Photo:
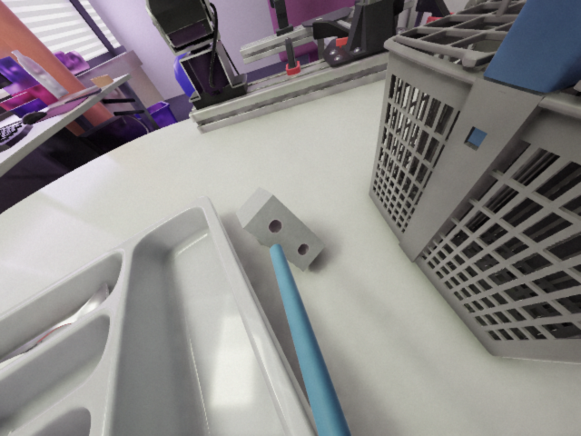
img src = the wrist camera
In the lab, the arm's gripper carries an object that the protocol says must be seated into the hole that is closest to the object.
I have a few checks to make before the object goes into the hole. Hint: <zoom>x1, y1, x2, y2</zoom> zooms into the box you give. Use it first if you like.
<zoom>210, 200, 310, 300</zoom>
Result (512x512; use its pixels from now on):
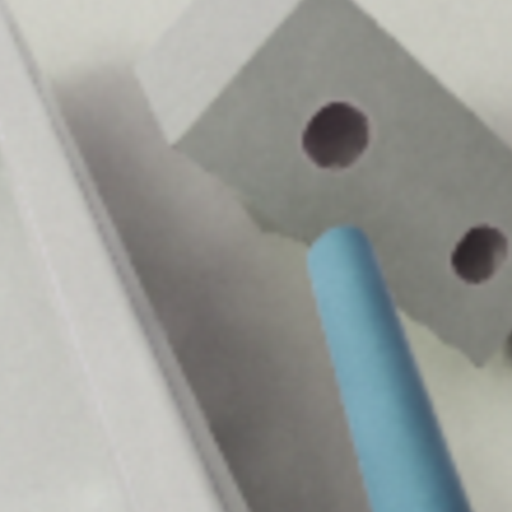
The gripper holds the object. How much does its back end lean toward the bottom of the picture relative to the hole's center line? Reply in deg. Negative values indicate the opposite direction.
5
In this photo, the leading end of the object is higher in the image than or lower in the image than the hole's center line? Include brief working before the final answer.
Leading end at (339, 251), hole at (337, 136)
Gap along the axis ≈ 15.0 mm
Pushed straight in, it lands at (301, 200)
Its miss has a component of 57.9 px toward the bottom of the picture
Scale that way ≈ 7.13 px/mm
Offset = 57.9 / 7.13 = 8.1 mm
Final answer: Lower
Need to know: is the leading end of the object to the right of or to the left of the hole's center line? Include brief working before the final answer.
Leading end at (339, 251), hole at (337, 136)
Gap along the axis ≈ 15.0 mm
Pushed straight in, it lands at (301, 200)
Its miss has a component of 38.7 px to the left
Scale that way ≈ 7.49 px/mm
Offset = 38.7 / 7.49 = 5.2 mm
Final answer: Left
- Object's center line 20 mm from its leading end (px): (375, 364)
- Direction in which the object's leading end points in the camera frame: [-0.25, -0.39, 0.89]
